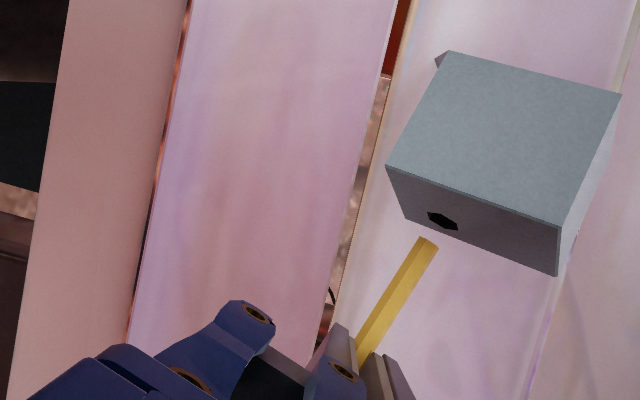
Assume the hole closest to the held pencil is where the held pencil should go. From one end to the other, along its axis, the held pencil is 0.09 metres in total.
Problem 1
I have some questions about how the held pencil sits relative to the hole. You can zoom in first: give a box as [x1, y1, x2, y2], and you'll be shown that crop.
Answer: [330, 160, 510, 340]
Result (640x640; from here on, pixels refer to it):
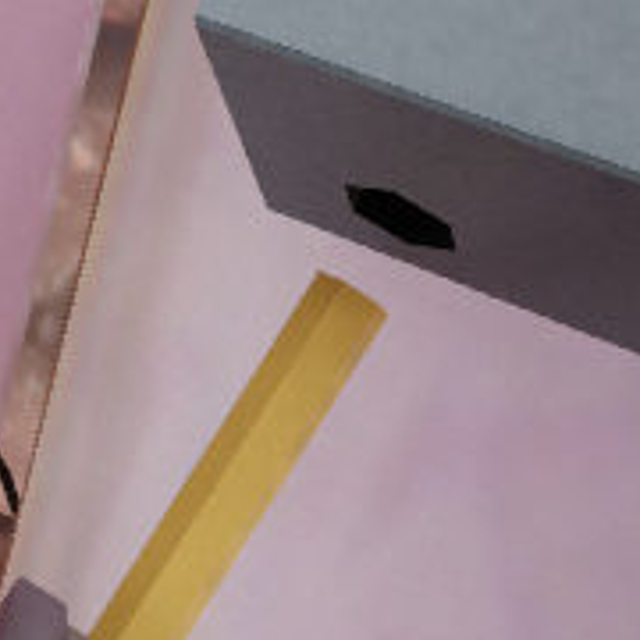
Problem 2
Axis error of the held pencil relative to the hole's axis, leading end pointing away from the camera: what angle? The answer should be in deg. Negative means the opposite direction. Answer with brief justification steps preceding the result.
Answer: If it were straight, the held pencil would be seen about 73° from end-on
It's seen about 83° from end-on
Its rear end leans 83 - 73 = 10° away from the camera, so its leading end points toward the camera
Answer: -10
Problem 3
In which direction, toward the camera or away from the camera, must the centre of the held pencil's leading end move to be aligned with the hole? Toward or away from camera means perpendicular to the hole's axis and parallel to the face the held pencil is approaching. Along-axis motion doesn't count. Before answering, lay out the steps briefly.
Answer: Leading end at (353, 292), hole at (400, 218)
Gap along the axis ≈ 6.1 mm
Pushed straight in, it lands at (388, 225)
Its miss has a component of 11.6 px away from the camera
Scale that way ≈ 4.34 px/mm
Offset = 11.6 / 4.34 = 2.7 mm
Answer: Toward
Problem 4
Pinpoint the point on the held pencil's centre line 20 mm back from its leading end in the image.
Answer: (214, 513)
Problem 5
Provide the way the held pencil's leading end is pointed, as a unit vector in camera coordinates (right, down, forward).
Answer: [0.54, -0.84, 0.08]
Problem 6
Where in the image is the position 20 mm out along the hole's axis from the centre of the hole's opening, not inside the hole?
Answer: (282, 444)
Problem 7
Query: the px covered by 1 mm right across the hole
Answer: 13.3
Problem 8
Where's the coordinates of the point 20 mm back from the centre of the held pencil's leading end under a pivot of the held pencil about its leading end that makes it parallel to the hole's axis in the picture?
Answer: (235, 520)
